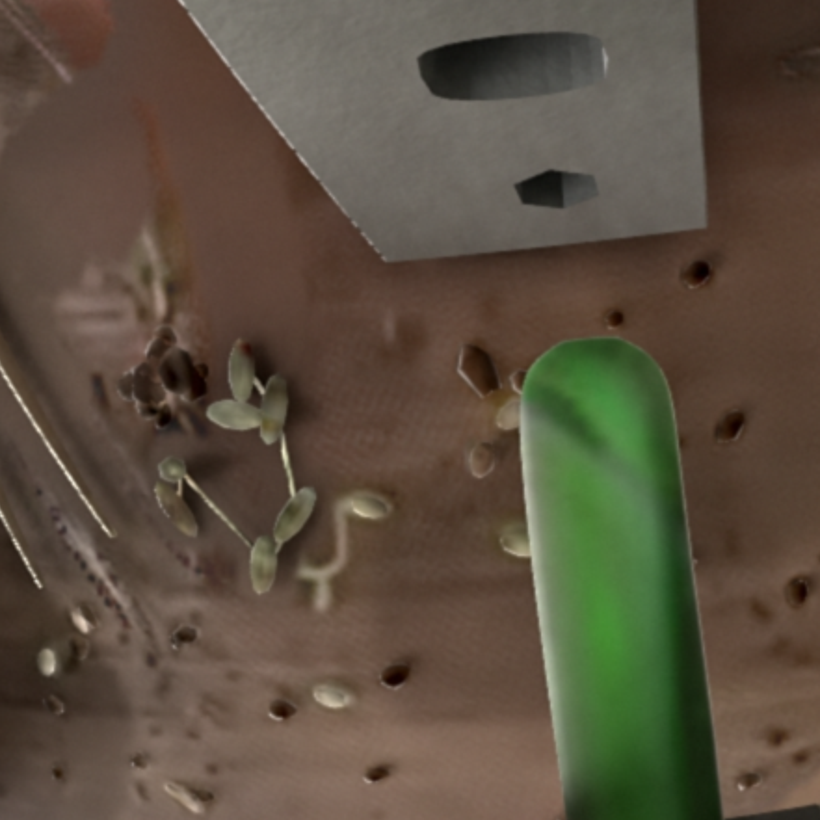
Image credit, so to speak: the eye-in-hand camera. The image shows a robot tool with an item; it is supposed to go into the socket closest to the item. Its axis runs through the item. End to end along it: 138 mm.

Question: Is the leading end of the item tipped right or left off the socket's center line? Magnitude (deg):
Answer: 0°
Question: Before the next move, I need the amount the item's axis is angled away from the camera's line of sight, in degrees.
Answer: 73
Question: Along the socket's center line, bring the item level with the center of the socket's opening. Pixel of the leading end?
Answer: [570, 87]
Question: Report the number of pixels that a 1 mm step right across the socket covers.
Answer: 8.9
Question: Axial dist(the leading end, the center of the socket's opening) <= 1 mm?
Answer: no
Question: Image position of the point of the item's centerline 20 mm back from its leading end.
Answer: [606, 535]
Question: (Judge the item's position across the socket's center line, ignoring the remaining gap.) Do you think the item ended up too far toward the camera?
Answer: No
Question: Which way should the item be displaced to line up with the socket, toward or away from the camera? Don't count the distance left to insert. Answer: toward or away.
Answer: toward
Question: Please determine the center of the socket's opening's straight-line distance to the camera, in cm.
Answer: 10.9 cm
